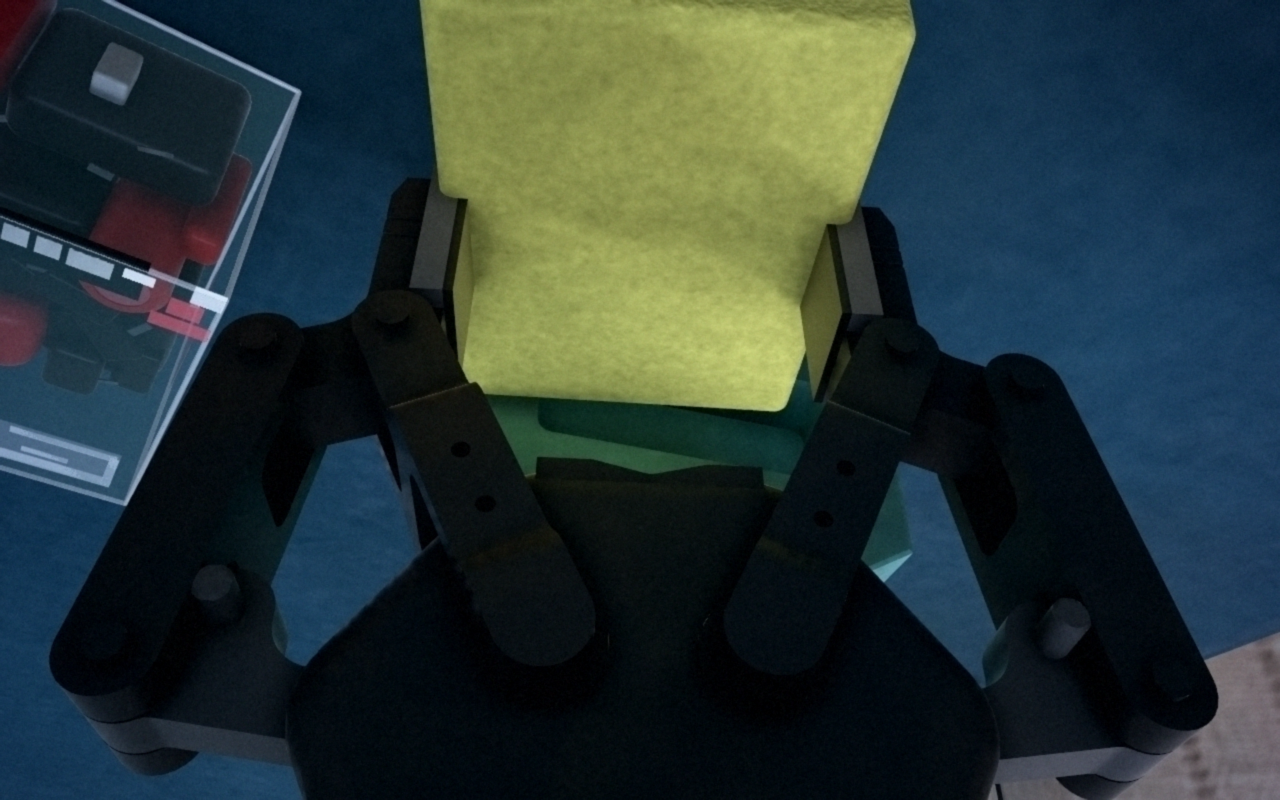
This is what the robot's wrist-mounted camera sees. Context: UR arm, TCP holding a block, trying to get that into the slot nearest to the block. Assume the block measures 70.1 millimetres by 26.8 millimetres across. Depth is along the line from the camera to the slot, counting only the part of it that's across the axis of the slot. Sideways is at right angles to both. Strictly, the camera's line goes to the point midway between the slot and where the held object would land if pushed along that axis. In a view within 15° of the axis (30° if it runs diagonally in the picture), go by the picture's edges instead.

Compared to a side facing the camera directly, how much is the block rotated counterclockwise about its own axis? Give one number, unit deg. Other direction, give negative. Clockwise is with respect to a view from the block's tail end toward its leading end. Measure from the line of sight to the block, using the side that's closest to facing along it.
4

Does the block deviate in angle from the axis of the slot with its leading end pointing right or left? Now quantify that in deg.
Right, 10°

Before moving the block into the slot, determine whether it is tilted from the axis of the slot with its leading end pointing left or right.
Right

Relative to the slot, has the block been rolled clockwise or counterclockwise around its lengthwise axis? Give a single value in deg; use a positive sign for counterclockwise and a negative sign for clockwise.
0

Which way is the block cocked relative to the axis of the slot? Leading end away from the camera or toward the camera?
Away

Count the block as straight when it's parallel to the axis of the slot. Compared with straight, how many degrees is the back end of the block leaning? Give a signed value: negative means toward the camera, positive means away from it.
-8°
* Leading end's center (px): (625, 357)
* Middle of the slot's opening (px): (695, 406)
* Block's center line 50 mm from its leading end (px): (644, 194)
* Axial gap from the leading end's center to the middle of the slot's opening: 8.2 mm
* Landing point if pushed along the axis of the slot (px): (615, 380)
